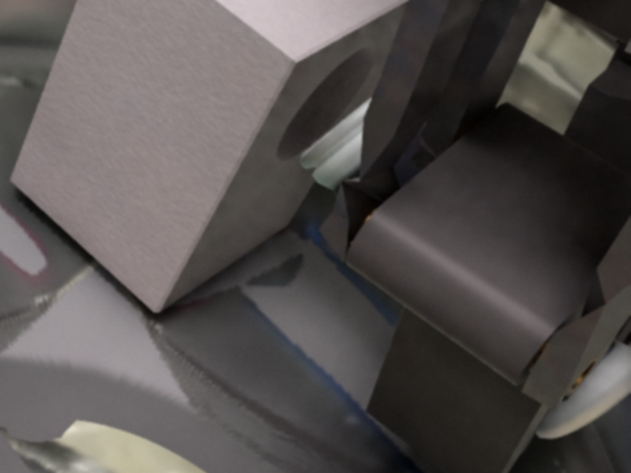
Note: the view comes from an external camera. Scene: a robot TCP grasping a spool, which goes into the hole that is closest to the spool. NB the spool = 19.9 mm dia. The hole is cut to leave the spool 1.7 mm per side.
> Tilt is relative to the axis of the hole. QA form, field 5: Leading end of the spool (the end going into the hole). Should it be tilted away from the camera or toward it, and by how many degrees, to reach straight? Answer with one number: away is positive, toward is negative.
11.7°

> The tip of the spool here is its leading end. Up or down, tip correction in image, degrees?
Down 10.5°

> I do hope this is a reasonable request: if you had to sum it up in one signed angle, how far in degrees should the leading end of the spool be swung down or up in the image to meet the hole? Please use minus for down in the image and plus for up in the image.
-10.5°

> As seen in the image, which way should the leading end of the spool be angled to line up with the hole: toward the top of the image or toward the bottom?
bottom
